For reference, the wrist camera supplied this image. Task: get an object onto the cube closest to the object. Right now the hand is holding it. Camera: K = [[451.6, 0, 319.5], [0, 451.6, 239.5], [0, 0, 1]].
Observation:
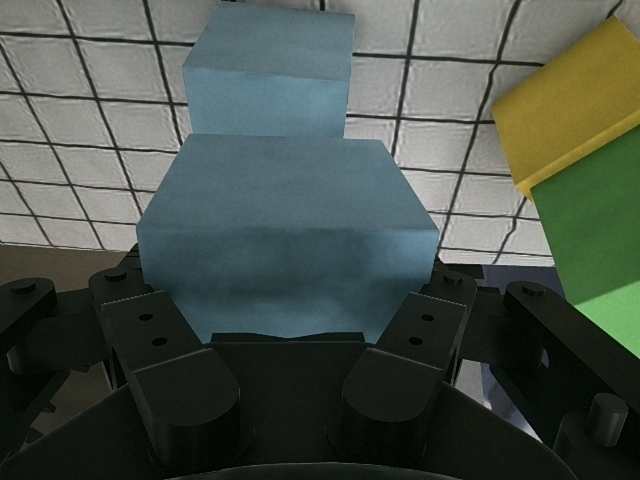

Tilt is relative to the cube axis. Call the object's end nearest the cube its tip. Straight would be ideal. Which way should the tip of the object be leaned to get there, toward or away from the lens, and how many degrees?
Toward the lens, 19°

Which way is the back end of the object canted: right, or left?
It's canted right.

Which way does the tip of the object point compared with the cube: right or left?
Left

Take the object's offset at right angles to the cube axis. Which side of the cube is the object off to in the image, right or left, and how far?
Right, 15.3 mm
